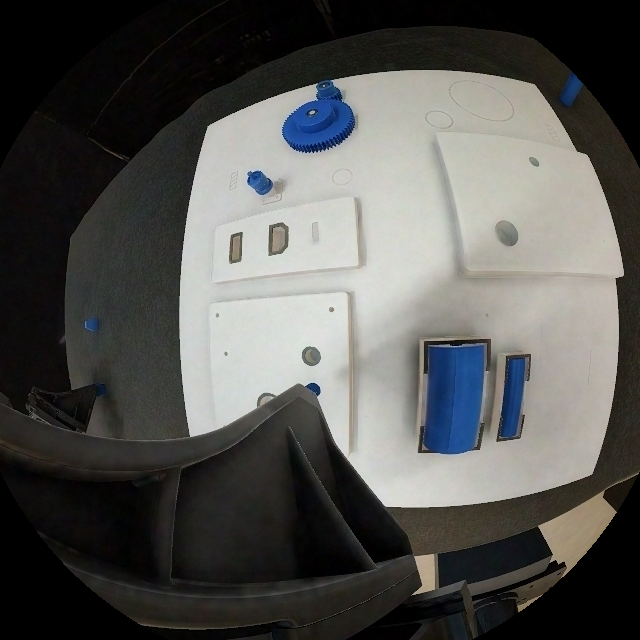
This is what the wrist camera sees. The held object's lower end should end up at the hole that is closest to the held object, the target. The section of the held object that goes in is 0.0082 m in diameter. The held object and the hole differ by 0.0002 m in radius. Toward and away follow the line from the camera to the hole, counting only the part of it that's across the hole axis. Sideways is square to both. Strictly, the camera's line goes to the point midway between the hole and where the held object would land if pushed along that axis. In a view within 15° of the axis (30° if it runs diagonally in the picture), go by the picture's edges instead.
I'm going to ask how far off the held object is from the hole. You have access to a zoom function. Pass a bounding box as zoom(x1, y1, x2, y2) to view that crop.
zoom(270, 310, 390, 430)
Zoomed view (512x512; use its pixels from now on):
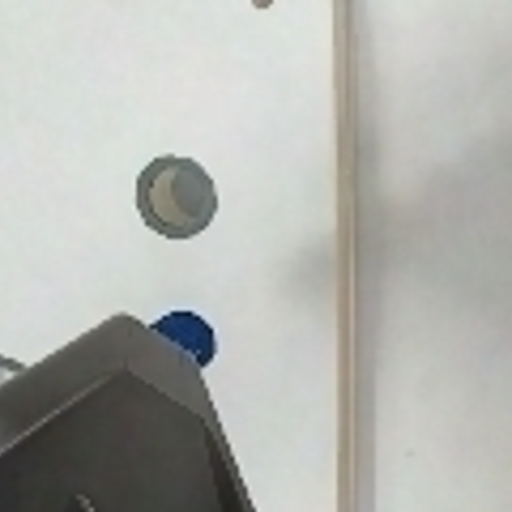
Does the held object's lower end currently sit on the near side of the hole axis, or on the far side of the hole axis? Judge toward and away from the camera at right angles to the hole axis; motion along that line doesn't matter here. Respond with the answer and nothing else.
near side
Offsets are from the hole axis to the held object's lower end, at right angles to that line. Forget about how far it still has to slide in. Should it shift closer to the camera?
No
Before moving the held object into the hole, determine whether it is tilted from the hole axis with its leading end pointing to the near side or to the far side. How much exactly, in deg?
Can't tell exactly from this view: somewhere between 23° to the near side and 26° to the far side. I'd look again from closer, or from another side.
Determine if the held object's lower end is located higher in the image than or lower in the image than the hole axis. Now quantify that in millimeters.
17.9 mm lower
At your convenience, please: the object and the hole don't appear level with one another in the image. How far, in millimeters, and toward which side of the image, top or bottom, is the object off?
Toward the bottom, 17.9 mm
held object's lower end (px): [185, 340]
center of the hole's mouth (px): [175, 197]
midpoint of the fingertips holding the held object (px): [95, 370]
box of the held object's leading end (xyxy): [155, 309, 217, 372]
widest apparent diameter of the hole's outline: 60 px
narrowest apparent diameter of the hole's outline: 55 px
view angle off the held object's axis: 25°
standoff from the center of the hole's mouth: 23.8 mm
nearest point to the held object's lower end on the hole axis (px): [110, 220]
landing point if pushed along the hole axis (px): [240, 300]
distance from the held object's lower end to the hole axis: 17.9 mm
